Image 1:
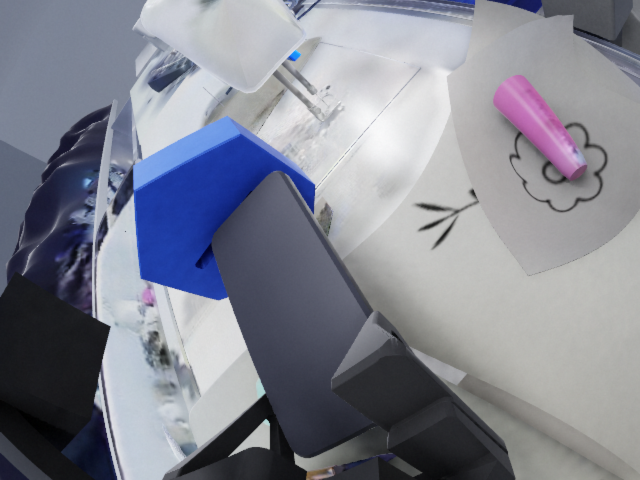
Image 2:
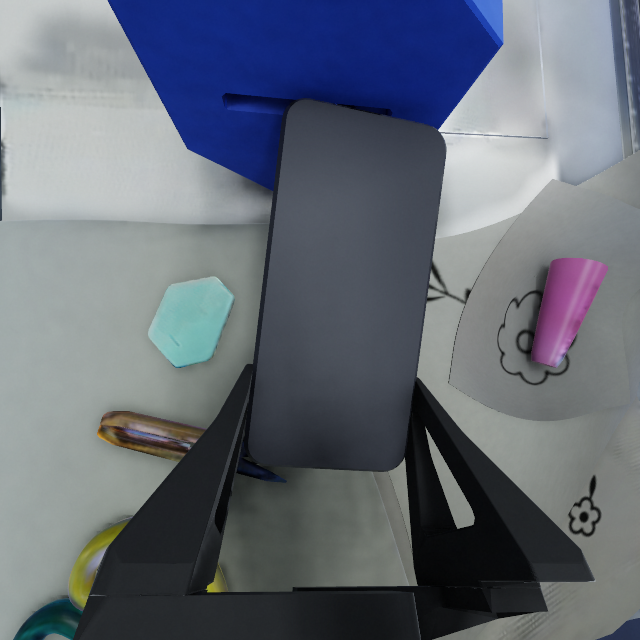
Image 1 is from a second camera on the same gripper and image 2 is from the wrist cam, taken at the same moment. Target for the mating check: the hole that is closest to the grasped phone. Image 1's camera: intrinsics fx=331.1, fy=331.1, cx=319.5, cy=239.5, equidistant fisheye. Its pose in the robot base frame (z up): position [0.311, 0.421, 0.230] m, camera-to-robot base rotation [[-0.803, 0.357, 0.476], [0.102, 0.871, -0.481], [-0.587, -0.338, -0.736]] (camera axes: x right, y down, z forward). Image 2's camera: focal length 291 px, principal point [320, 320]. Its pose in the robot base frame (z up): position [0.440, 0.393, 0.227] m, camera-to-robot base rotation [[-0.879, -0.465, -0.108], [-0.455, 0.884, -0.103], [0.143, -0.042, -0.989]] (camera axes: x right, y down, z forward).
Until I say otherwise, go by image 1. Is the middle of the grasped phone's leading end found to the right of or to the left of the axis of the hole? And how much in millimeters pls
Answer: Right, 19.8 mm
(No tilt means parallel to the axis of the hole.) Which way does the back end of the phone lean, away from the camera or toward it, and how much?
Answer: Away from the camera, 7 degrees.
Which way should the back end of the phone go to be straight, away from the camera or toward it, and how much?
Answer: Toward the camera, 7 degrees.
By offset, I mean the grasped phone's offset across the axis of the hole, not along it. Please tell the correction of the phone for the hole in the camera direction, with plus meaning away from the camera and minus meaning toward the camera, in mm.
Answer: +17.7 mm
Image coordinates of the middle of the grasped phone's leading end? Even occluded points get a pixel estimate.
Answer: [243, 204]
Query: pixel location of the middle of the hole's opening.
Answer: [225, 231]
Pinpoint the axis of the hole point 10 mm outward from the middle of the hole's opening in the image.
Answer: [229, 240]
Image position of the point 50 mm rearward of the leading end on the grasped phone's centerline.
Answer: [268, 259]
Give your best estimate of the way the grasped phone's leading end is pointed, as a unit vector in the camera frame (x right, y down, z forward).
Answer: [-0.43, -0.71, 0.55]
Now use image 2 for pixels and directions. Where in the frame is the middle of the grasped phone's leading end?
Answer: [368, 115]
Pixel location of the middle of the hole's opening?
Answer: [309, 109]
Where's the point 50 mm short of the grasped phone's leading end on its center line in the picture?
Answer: [354, 227]
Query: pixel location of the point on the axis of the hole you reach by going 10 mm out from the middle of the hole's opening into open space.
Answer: [309, 131]
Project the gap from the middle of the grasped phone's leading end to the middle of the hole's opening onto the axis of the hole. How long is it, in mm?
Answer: 3.7 mm
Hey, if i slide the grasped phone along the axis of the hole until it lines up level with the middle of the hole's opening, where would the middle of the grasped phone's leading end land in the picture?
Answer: [368, 107]
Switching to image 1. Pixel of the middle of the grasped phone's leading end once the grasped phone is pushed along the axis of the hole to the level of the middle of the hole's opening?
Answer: [242, 202]
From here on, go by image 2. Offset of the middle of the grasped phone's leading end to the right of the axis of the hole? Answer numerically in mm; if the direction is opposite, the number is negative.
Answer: 26.6
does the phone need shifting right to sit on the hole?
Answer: no
